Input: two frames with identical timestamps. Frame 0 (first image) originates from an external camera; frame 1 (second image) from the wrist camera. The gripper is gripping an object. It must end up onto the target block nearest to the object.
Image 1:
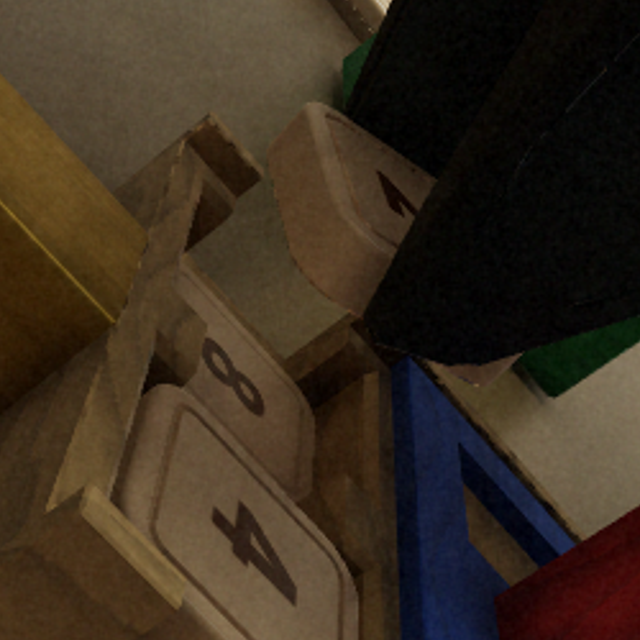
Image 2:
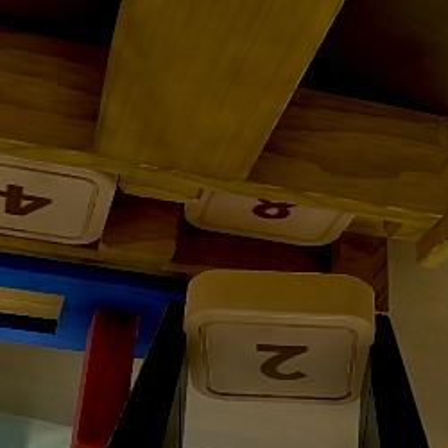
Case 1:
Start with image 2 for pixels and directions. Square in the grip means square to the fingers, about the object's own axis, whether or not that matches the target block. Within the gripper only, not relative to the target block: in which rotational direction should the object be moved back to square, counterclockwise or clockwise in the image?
Clockwise

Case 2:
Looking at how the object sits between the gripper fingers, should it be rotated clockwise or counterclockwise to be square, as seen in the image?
Clockwise

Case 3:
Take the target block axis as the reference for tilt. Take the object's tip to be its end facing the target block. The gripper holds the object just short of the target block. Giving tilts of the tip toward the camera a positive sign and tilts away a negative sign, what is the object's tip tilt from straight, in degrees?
-11°

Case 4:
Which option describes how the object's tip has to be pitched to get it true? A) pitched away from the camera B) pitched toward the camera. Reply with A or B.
B

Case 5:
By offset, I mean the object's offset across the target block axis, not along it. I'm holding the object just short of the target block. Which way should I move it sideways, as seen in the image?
Left.

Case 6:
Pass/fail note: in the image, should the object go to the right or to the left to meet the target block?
To the left

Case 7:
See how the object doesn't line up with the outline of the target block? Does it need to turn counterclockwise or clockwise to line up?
clockwise

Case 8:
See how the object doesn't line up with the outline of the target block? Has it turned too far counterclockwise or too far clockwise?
counterclockwise

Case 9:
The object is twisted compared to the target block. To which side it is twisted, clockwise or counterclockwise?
Counterclockwise
